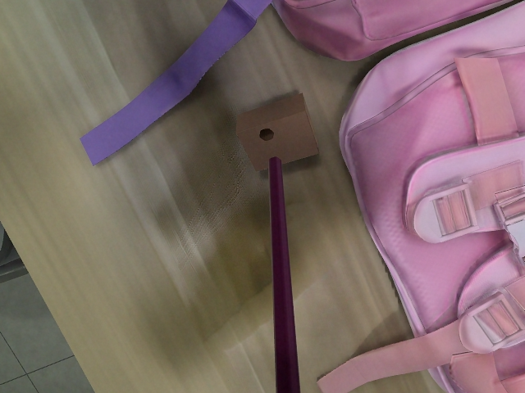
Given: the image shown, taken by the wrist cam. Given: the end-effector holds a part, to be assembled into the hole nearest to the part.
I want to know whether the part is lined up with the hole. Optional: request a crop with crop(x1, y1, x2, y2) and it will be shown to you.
crop(210, 90, 330, 210)
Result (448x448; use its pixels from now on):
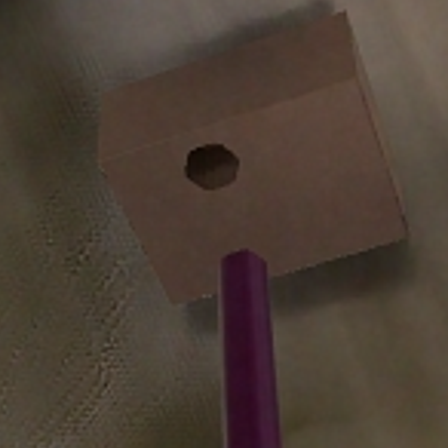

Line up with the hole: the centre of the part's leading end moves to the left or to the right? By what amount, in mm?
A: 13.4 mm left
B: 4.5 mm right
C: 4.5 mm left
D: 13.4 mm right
C

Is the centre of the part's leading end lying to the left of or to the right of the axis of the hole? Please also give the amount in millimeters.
right, 4.5 mm

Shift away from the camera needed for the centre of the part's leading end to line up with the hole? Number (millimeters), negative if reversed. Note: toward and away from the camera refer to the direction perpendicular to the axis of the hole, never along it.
3.8

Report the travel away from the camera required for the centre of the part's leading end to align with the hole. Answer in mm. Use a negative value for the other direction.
3.8

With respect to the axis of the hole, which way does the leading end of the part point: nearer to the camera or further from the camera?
further

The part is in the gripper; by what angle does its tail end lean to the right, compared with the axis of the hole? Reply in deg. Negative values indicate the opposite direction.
0.2
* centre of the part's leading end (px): [242, 268]
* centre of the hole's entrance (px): [211, 167]
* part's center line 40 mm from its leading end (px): [251, 435]
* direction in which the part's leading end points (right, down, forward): [-0.01, -0.65, 0.76]
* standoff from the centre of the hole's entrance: 34.2 mm
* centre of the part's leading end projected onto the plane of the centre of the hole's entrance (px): [236, 148]
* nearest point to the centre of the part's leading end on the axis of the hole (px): [215, 288]
